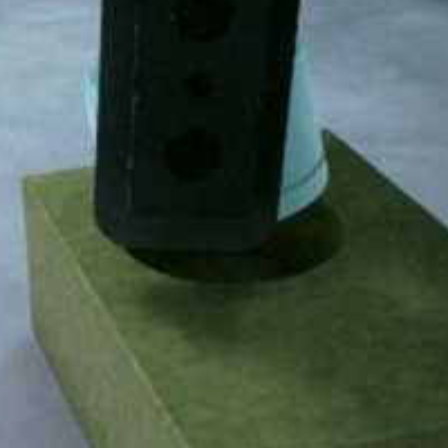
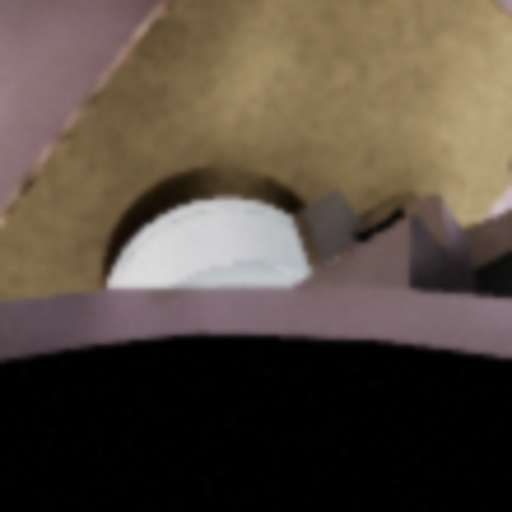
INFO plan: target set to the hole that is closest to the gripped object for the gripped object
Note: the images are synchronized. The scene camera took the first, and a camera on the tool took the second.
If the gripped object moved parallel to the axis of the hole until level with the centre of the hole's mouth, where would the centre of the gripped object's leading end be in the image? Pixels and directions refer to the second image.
[218, 297]
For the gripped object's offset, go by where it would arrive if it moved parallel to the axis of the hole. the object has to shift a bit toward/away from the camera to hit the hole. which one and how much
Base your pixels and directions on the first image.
toward, 1 mm
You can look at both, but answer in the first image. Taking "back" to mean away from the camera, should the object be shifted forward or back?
forward
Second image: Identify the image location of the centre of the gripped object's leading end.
[221, 307]
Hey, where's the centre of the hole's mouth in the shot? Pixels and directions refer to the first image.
[230, 229]
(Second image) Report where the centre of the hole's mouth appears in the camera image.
[218, 281]
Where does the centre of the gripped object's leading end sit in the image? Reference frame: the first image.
[215, 193]
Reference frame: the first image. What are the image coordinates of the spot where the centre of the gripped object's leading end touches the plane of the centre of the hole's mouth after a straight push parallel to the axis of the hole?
[215, 226]
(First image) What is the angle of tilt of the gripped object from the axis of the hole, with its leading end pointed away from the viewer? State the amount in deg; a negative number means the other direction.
-3
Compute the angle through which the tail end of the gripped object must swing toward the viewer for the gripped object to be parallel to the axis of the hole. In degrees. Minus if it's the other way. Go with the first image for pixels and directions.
3
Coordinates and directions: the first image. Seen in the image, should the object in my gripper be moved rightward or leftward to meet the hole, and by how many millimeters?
Rightward, 2 mm
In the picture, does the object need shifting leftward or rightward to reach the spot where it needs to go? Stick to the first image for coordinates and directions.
It needs shifting rightward.
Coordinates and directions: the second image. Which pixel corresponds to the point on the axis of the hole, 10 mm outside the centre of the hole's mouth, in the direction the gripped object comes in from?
[223, 301]
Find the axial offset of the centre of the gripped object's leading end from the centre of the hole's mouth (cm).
0.5 cm
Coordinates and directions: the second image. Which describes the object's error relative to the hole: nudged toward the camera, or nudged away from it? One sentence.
It's nudged away from the camera.
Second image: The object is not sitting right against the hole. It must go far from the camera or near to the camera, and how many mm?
Near to the camera, by 2 mm.
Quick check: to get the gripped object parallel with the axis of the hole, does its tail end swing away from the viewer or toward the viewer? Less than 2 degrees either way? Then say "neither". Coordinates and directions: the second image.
toward
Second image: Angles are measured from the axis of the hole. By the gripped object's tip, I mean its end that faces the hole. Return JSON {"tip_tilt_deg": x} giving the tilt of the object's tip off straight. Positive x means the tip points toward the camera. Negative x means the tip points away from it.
{"tip_tilt_deg": 10}
